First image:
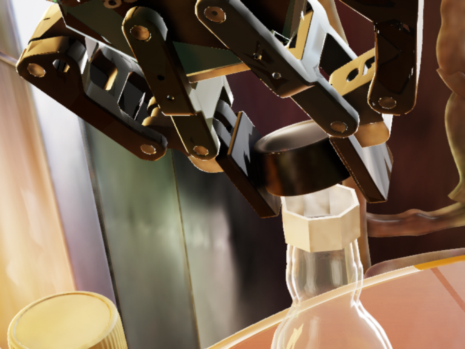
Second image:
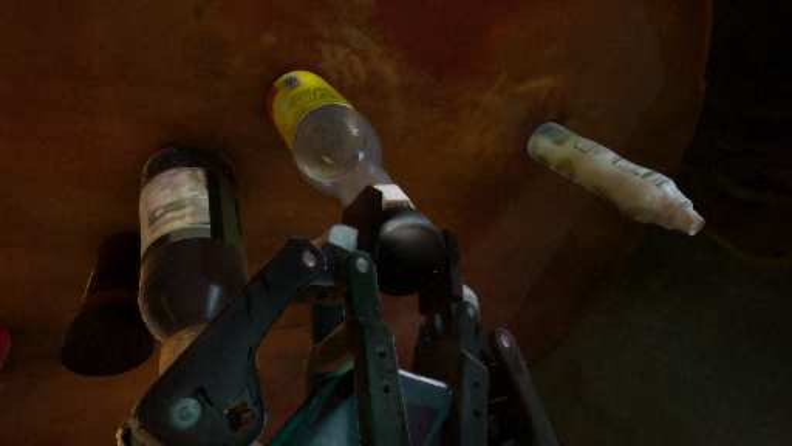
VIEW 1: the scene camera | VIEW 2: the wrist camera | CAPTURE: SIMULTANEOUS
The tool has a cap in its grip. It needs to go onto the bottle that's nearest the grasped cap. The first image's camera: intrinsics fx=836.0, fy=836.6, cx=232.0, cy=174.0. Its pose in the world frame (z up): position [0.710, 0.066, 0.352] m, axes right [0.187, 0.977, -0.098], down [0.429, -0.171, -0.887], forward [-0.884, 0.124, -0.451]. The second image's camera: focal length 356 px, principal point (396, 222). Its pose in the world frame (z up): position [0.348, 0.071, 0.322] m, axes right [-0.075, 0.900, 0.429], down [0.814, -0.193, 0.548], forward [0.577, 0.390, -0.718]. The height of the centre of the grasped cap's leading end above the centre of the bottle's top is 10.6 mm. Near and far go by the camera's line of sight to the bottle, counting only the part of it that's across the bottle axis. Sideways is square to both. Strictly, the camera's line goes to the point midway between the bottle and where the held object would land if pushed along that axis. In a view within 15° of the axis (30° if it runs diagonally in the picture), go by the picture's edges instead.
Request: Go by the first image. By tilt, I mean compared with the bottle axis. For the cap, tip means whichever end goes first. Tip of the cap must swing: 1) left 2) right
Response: 1
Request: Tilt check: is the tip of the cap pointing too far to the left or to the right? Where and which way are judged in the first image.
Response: right
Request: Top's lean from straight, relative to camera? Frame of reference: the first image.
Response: 8.5° away from the camera.
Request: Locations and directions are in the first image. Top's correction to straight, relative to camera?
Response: 8.5° toward the camera.
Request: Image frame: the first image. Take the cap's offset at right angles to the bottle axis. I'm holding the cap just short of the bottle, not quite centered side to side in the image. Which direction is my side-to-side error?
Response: Leftward.
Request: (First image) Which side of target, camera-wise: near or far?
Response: Near.
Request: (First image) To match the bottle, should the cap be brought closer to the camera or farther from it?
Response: Farther
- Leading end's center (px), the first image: (312, 177)
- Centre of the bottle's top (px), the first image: (319, 200)
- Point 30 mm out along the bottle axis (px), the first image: (314, 126)
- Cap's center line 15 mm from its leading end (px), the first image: (300, 139)
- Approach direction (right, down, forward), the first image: [0.10, 0.89, 0.45]
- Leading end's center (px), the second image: (396, 241)
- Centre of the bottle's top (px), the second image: (391, 224)
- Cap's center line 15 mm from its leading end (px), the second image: (406, 258)
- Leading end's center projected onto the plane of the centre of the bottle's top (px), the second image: (386, 228)
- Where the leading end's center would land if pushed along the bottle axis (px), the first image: (313, 203)
